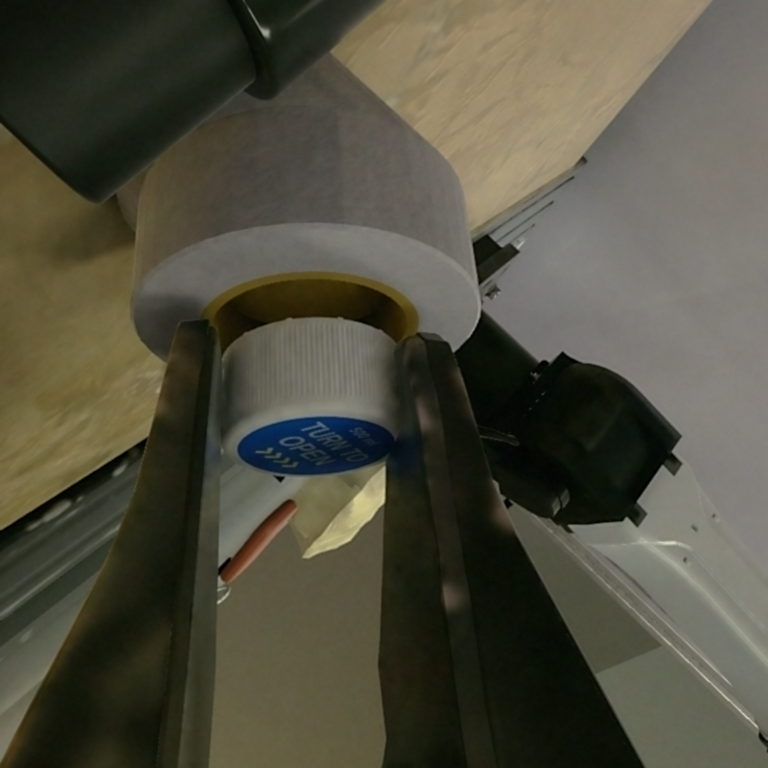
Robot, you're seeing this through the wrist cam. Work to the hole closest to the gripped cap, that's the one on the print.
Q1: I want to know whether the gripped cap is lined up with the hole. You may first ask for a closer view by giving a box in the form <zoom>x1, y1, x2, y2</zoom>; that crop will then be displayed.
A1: <zoom>140, 150, 490, 500</zoom>
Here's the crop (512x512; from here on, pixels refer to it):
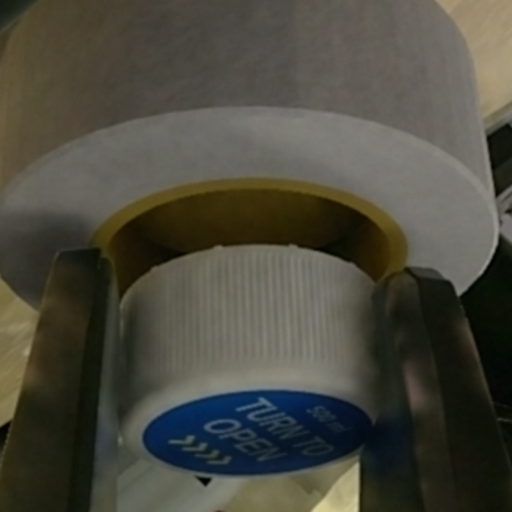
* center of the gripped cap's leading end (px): (253, 313)
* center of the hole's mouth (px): (250, 265)
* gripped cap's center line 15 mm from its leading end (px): (258, 434)
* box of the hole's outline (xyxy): [104, 188, 390, 323]
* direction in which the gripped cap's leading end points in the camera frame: [-0.09, -0.89, 0.45]
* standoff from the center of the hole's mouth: 3.0 mm
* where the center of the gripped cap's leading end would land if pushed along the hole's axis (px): (252, 290)
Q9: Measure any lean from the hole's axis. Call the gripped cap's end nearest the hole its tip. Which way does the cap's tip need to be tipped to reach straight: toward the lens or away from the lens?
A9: Toward the lens, by 4°.
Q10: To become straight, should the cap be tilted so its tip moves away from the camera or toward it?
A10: It should be tilted so its tip moves toward the camera.
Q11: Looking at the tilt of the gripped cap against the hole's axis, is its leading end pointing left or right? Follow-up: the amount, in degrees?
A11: 0 degrees
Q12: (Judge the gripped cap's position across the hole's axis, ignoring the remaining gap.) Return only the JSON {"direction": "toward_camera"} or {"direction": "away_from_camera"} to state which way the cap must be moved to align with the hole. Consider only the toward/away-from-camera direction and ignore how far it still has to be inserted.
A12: {"direction": "toward_camera"}
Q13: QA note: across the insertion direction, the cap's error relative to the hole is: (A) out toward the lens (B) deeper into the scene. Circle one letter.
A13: B
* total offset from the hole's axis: 6.3 mm
